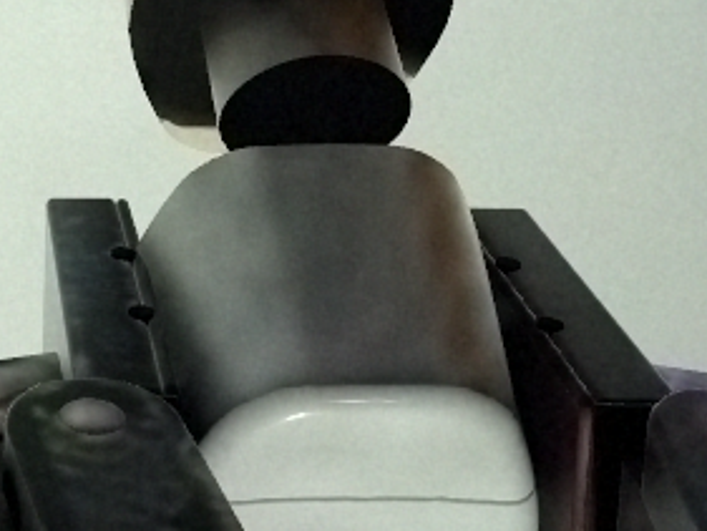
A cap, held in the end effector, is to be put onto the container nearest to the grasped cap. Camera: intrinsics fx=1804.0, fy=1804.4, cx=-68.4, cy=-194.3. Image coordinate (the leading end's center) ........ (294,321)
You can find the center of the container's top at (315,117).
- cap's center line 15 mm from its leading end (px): (324,479)
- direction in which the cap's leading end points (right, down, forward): [0.00, -0.61, 0.79]
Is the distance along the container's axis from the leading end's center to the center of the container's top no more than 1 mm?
no
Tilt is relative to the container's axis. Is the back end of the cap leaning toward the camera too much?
Yes
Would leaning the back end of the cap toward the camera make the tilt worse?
Yes
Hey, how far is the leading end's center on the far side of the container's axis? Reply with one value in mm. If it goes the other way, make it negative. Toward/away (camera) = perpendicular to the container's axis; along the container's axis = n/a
0.0
